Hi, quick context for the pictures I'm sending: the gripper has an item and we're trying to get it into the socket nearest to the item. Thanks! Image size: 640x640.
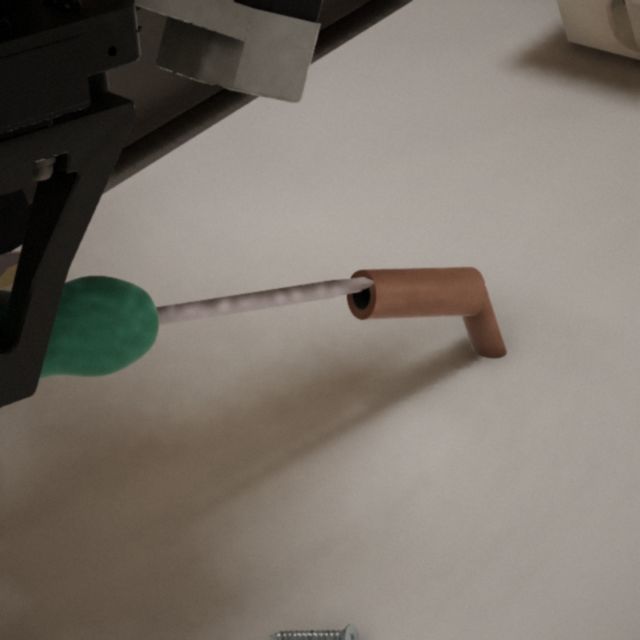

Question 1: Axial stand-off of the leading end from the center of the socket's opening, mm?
2.0 mm

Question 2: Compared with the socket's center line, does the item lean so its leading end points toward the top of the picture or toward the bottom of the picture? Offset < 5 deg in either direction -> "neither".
up

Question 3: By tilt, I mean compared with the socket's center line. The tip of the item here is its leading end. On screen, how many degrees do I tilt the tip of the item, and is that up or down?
6°, down

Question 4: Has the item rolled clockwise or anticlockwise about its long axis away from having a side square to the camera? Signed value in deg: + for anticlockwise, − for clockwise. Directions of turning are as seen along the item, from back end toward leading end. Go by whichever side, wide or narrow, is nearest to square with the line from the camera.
11

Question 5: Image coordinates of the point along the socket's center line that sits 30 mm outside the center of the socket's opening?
(274, 297)

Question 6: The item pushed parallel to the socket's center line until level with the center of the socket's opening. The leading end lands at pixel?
(378, 282)

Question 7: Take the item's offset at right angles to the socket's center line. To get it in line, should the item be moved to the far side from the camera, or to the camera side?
To the far side from the camera, 8.3 mm.

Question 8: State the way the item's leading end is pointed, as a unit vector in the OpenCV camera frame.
[0.81, -0.14, 0.57]

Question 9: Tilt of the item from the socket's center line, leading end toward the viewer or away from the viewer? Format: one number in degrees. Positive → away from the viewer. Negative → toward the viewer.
-1

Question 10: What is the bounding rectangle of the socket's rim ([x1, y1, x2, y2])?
[352, 280, 369, 308]

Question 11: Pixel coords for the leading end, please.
(372, 282)

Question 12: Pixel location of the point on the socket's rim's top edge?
(360, 280)

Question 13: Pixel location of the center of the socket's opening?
(361, 294)

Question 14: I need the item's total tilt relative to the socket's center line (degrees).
6
